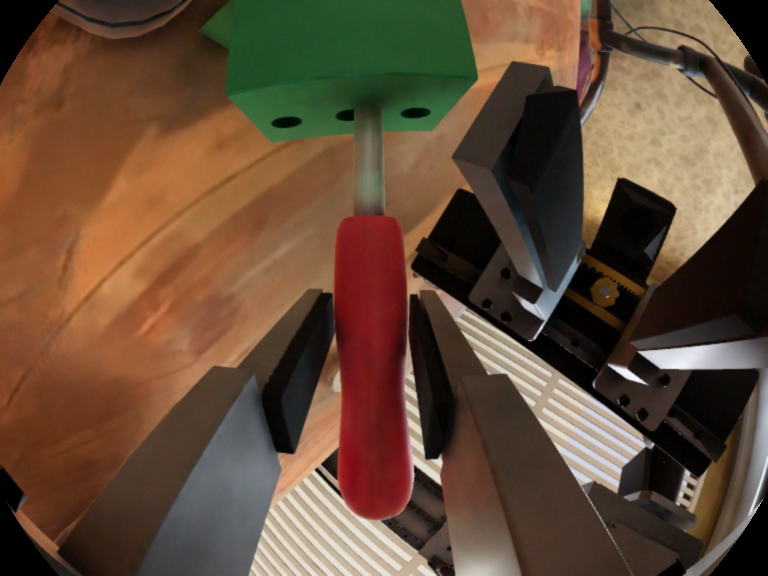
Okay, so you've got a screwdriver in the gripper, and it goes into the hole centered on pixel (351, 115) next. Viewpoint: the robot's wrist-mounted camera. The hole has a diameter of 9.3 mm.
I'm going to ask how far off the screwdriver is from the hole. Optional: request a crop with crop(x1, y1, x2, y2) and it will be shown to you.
crop(320, 40, 510, 230)
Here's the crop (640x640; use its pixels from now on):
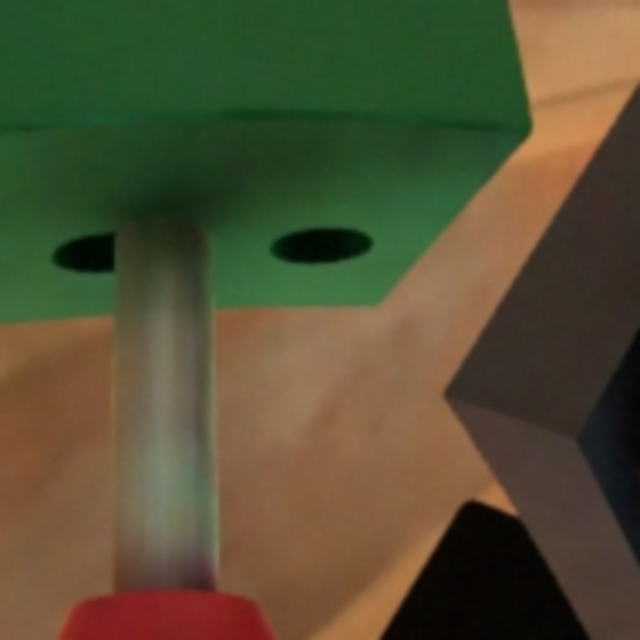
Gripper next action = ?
Swing the screwdriver's tail end 4° right and 10° farther from the camera, pivoting on its leading end. Shift the screwdriver 4.9 mm left and 7.1 mm farther from the camera. Then push it straight in.
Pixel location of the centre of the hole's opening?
(105, 253)
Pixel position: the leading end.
(163, 239)
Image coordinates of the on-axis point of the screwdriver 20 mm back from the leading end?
(164, 465)
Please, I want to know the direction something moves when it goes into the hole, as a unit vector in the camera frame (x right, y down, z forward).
[-0.08, -0.98, -0.20]
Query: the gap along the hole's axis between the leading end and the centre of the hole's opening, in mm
1.9
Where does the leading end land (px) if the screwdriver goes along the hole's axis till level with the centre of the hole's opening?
(161, 218)
